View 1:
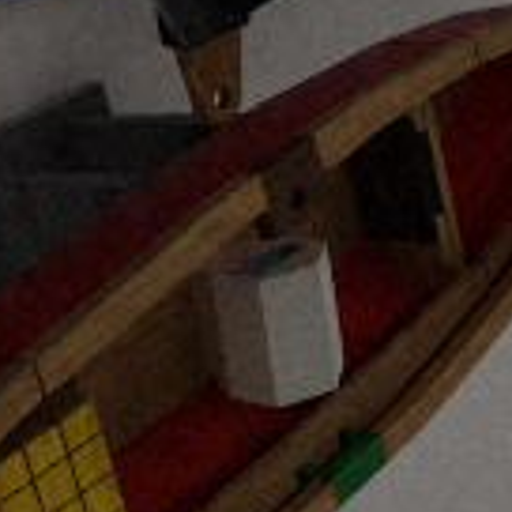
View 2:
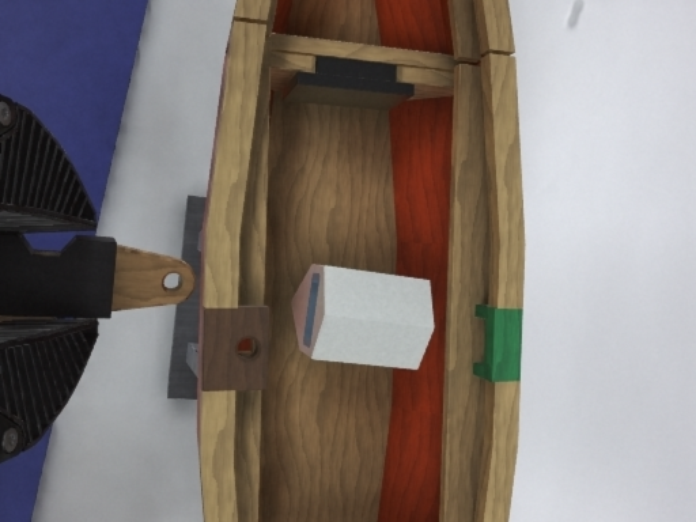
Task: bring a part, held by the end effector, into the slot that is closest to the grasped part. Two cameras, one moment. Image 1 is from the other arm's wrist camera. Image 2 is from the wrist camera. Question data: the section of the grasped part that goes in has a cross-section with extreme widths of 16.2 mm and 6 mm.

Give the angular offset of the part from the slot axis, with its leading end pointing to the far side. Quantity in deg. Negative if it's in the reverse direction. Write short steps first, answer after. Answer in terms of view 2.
Leading end at [194, 281]
50 mm back along its center line: [12, 272]
If it were straight, that would be at [16, 259]
The difference has a component of 3.9 px to the near side
At about 0.66 px/mm, that's 3.9 / 0.66 = 5.9 mm
Its back end leans asin(5.9 / 50) = 7° that way, so its leading end points to the far side
Answer: 7
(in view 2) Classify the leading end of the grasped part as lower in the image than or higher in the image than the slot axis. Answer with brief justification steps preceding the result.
Leading end at [194, 281], slot at [311, 309]
Gap along the axis ≈ 34.8 mm
Pushed straight in, it lands at [304, 295]
Its miss has a component of 12.9 px toward the top of the picture
Scale that way ≈ 3.2 px/mm
Offset = 12.9 / 3.2 = 4.0 mm
Answer: higher
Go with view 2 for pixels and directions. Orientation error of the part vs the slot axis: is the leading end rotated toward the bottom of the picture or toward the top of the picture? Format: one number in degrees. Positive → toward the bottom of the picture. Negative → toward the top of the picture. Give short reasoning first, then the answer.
Leading end at [194, 281]
50 mm back along its center line: [12, 272]
If it were straight, that would be at [16, 259]
The difference has a component of 13.6 px toward the bottom of the picture
At about 3.58 px/mm, that's 13.6 / 3.58 = 3.8 mm
Its back end leans asin(3.8 / 50) = 4° that way, so its leading end points toward the top of the picture
Answer: -4
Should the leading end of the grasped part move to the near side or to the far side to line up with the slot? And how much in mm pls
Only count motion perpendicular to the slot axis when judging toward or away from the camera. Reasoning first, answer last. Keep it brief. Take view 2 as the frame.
View 2: leading end at [194, 281], slot at [311, 309]
View 1: leading end at [220, 122], slot at [269, 259]
Let g be the gap along the axis, d the offset away from view 2's camera, and s the offset downward in view 2
s ≈ -4.0 mm
In view 2 it looks 36.6 mm out along the axis: 0.97 g + 0.25 d = 36.6
In view 1 it looks -6.1 mm across the axis (right is positive): -0.77 d - 0.64 s = -6.1
Solving: g = 34.8 mm, d = 11.2 mm
Answer: 11.2 mm to the near side
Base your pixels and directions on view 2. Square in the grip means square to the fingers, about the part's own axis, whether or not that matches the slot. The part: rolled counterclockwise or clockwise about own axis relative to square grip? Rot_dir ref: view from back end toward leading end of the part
clockwise
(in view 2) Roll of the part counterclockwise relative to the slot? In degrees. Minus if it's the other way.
-9
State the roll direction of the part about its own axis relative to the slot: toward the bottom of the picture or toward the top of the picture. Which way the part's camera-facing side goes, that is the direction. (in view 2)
down
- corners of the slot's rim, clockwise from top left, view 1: [234, 271], [279, 245], [303, 247], [258, 274]
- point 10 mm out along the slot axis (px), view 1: [263, 222]
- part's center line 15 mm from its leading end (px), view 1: [212, 67]
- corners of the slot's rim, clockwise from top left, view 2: [312, 279], [318, 280], [310, 341], [304, 337]
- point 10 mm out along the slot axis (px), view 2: [279, 305]
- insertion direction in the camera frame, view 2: [0.95, 0.14, 0.29]
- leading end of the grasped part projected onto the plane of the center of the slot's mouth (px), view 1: [244, 250]
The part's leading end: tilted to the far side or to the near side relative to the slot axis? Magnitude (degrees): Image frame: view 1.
8° to the far side
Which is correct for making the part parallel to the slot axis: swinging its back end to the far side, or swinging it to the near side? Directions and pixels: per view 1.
far side
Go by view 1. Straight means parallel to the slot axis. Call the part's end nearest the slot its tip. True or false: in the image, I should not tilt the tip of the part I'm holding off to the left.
True
